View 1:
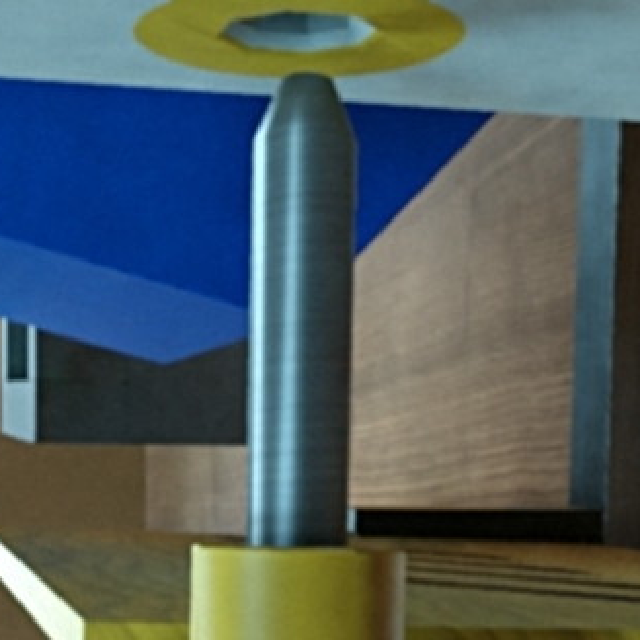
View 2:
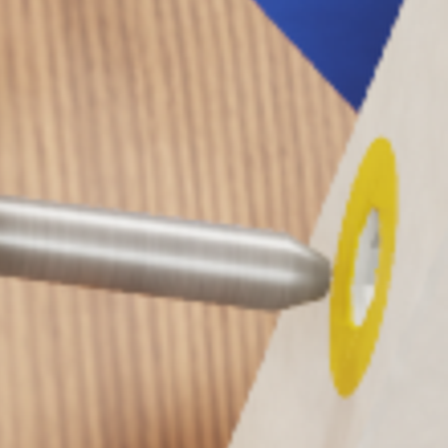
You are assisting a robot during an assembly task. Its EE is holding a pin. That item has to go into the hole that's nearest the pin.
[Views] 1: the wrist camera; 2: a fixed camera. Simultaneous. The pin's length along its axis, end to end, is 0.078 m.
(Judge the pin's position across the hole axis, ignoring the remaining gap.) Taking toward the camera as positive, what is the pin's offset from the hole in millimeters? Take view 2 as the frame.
1 mm

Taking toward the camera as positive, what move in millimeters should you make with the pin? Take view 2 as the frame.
-1 mm

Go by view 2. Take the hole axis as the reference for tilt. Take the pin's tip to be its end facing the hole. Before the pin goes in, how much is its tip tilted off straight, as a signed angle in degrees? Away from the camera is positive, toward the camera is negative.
+2°

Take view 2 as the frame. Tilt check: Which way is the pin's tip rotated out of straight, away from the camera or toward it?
The tip is rotated 2° away from the camera.

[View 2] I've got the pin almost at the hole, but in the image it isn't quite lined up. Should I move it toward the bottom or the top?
top

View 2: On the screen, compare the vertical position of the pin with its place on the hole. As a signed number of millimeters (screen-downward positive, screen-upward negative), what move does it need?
-2 mm
